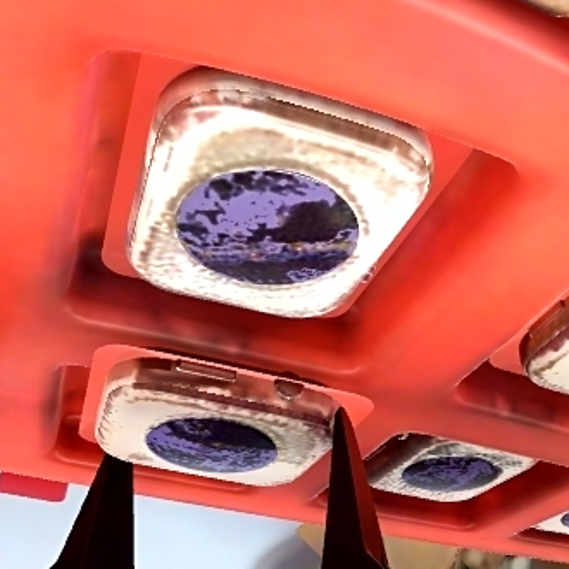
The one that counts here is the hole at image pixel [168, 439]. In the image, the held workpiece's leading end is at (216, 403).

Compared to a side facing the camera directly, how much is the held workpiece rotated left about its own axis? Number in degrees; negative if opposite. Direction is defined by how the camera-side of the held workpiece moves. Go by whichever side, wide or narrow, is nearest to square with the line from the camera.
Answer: -12
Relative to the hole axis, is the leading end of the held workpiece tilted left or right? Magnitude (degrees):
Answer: 0 degrees
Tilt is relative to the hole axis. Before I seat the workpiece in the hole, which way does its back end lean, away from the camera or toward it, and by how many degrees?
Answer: Toward the camera, by 2 degrees.
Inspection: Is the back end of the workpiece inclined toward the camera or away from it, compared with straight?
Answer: The back end is inclined 2° toward the camera.
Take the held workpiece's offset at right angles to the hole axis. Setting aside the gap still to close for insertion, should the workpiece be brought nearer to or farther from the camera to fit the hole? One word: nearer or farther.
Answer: farther
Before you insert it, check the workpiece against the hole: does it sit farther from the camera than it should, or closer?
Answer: Closer
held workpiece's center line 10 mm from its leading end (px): (211, 448)
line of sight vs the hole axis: 68 degrees
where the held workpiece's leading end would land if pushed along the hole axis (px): (216, 397)
